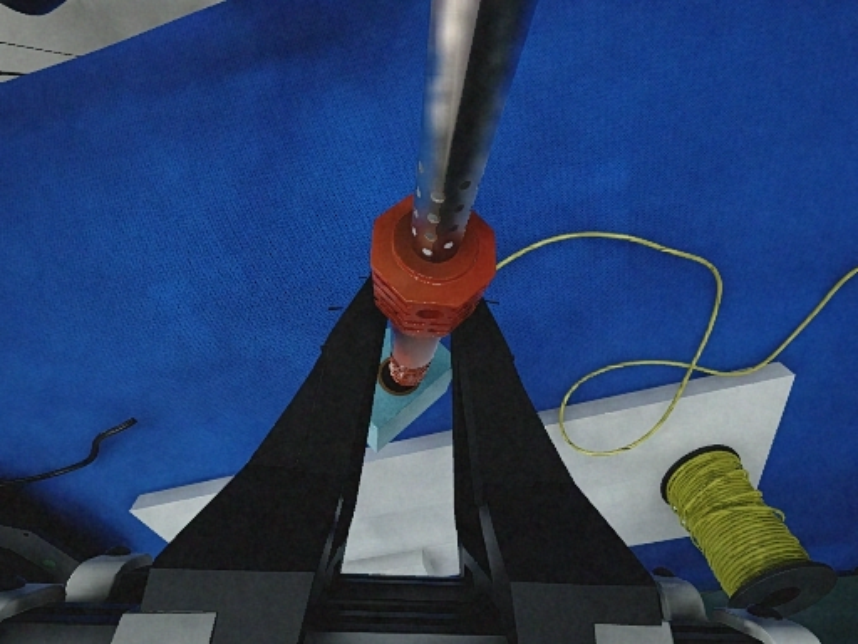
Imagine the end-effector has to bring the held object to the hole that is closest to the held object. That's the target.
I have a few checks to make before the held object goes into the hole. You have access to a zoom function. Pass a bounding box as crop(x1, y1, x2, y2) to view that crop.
crop(290, 280, 460, 450)
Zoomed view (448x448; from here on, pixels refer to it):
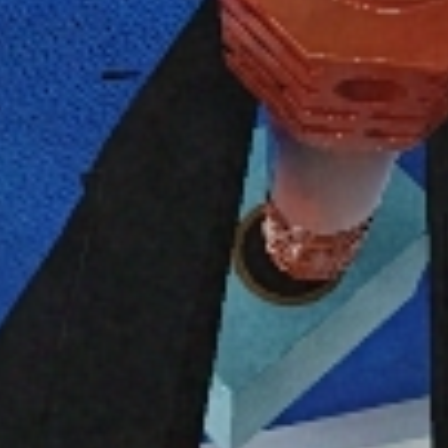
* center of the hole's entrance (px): (290, 250)
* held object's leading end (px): (313, 234)
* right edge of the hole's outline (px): (338, 258)
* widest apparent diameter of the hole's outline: 98 px
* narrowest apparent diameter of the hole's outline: 89 px
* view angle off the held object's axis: 13°
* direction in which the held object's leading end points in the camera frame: [-0.10, 0.34, 0.94]
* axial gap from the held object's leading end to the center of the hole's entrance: 8 mm
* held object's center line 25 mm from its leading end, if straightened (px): (326, 167)
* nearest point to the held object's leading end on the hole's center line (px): (293, 230)
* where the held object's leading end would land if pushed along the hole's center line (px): (309, 253)
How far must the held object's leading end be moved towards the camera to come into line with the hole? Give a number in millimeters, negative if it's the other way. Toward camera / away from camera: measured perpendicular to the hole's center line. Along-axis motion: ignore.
0
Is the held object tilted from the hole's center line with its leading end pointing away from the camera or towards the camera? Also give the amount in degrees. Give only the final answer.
12° away
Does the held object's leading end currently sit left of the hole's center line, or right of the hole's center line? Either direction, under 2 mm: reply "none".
right
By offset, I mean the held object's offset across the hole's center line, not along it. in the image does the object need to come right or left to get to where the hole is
left
